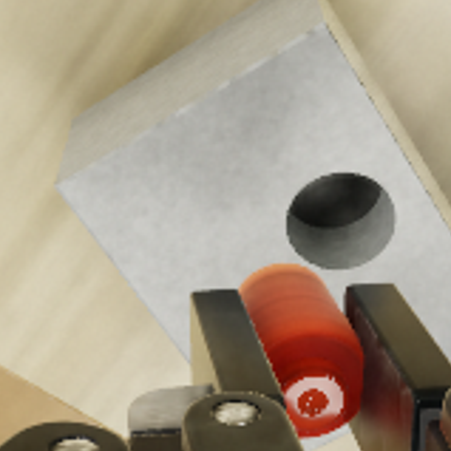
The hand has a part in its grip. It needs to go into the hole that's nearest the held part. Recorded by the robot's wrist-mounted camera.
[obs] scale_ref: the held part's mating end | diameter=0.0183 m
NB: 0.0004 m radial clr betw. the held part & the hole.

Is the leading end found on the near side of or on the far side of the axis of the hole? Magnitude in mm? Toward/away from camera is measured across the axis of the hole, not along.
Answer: 0.8 mm to the far side
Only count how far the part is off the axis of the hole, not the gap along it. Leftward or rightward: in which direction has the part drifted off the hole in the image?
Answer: Leftward
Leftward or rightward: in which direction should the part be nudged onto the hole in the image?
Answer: Rightward
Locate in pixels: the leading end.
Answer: [280, 304]
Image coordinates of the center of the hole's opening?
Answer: [340, 222]
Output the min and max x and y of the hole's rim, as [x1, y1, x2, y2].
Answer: [285, 172, 395, 270]
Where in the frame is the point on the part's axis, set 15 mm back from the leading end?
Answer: [296, 353]
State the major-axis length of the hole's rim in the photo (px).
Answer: 111
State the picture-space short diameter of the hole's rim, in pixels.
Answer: 97
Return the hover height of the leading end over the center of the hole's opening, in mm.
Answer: 23.8
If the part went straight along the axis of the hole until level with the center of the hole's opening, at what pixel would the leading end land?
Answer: [273, 237]
